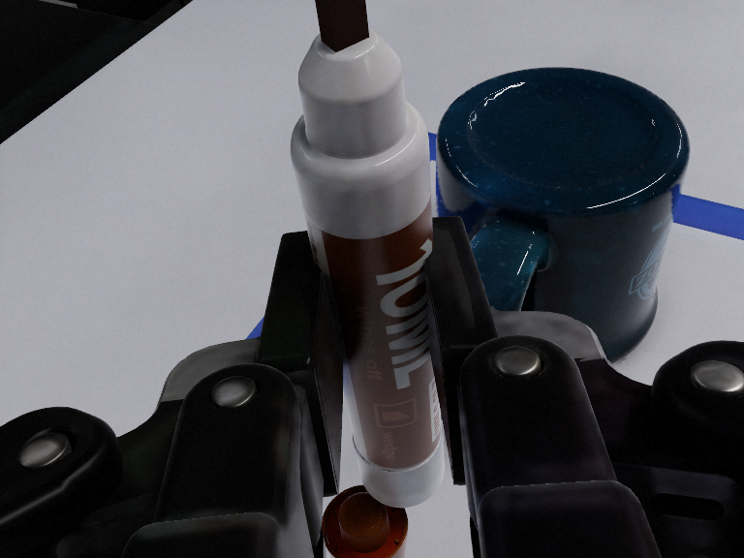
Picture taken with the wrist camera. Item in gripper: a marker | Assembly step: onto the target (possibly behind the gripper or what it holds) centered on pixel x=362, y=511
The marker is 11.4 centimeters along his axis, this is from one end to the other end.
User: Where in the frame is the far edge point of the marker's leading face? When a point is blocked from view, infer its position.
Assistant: (396, 431)

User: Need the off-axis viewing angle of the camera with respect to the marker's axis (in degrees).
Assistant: 26°

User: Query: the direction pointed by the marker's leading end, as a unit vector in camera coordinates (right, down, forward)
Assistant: [0.09, 0.64, 0.76]

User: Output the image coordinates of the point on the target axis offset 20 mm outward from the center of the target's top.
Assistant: (353, 462)

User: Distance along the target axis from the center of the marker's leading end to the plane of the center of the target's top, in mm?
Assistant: 3.8 mm

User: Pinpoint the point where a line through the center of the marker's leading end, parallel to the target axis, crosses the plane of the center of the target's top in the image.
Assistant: (403, 477)

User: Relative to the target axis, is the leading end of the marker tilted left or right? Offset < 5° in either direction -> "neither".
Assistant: neither

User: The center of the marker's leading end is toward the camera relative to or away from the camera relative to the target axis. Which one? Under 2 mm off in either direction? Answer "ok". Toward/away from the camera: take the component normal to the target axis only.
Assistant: Away

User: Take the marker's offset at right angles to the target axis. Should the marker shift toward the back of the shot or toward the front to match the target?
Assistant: Toward the front

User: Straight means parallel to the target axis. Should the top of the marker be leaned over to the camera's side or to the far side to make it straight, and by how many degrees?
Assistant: To the far side, 4 degrees.
